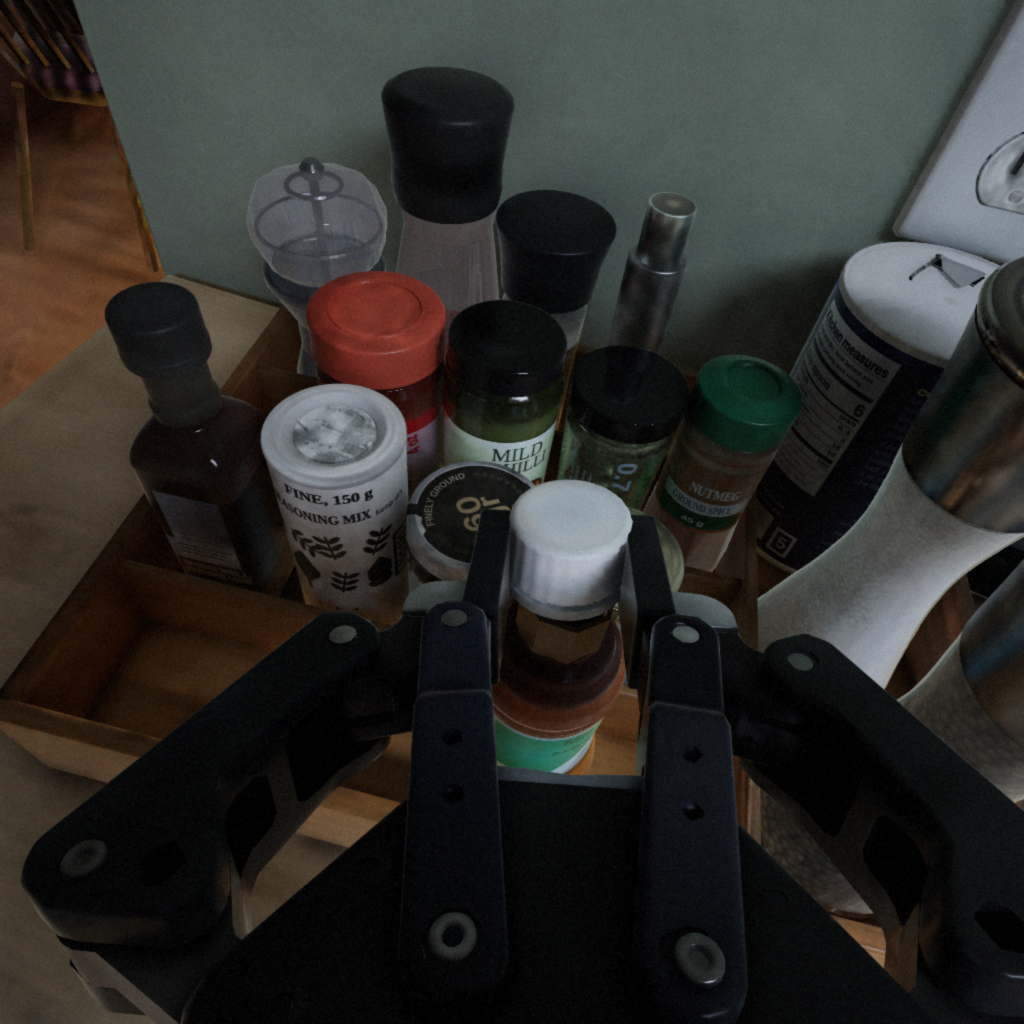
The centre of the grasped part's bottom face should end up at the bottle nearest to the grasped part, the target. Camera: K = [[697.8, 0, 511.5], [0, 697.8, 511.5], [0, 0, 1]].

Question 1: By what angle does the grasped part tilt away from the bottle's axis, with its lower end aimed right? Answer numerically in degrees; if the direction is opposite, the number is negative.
7

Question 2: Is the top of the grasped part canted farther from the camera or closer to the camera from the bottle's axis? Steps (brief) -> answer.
If it were straight, the grasped part would be seen about 35° from end-on
It's seen about 45° from end-on
Its top leans 45 - 35 = 10° farther from the camera, so its lower end points closer to the camera
=> farther
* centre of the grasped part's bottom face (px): (565, 574)
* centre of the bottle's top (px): (570, 588)
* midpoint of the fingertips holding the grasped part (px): (566, 546)
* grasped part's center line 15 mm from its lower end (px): (569, 528)
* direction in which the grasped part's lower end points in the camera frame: [-0.01, 0.76, 0.65]
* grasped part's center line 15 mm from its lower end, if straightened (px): (575, 538)
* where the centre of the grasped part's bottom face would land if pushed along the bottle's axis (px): (562, 586)
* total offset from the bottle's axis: 2.2 mm
